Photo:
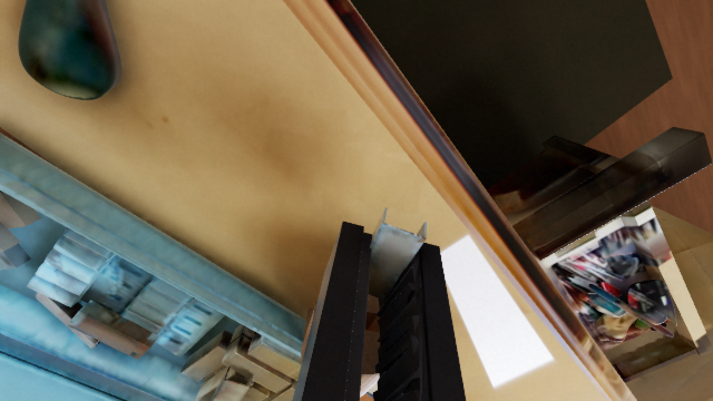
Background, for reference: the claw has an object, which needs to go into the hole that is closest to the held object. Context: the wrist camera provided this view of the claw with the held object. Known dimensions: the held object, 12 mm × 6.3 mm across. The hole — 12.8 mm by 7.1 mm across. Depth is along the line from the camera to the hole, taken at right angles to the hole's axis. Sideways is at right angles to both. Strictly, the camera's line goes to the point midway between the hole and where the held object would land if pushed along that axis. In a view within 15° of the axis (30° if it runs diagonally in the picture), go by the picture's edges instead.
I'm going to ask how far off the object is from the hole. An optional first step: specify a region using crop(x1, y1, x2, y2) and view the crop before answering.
crop(300, 220, 460, 380)
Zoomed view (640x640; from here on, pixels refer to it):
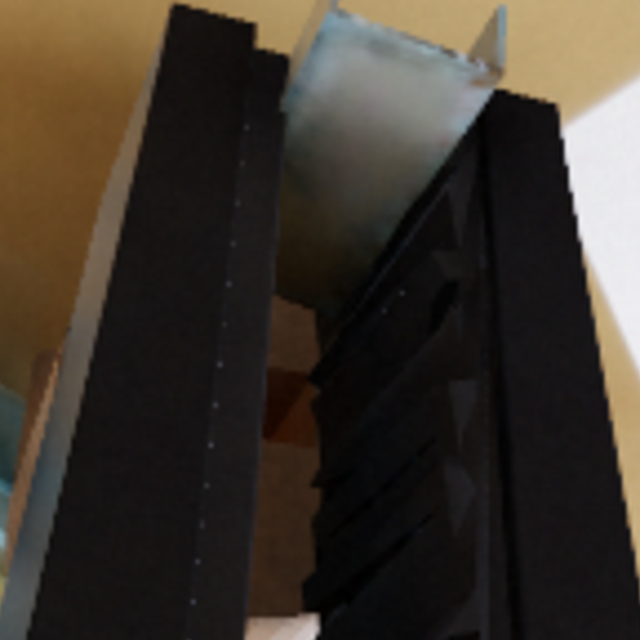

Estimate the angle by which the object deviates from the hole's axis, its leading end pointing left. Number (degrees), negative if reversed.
1

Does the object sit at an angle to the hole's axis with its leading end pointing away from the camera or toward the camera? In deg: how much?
0°

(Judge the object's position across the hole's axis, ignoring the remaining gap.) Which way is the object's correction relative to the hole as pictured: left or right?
Right

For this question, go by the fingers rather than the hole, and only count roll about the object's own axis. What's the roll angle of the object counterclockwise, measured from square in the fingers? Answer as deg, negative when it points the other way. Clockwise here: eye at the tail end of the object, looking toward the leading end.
-7

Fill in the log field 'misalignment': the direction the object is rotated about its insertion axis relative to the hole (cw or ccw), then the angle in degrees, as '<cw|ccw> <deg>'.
cw 10

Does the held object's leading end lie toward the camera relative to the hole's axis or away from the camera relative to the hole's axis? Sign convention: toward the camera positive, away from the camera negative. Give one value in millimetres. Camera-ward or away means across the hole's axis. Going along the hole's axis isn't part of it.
-1.5

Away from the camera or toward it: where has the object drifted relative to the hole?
Away from it

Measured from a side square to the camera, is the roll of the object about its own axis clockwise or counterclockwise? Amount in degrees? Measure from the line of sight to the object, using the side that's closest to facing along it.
Counterclockwise, 16°

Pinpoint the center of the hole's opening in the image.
(250, 399)

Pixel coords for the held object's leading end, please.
(274, 261)

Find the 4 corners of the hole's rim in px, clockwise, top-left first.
(187, 352), (314, 374), (315, 448), (182, 426)

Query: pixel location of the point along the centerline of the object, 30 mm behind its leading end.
(403, 38)

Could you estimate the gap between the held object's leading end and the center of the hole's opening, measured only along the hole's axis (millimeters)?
18.7 mm

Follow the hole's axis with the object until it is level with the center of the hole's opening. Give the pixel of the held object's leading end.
(219, 360)

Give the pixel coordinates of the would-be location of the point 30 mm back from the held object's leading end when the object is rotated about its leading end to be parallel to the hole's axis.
(397, 34)
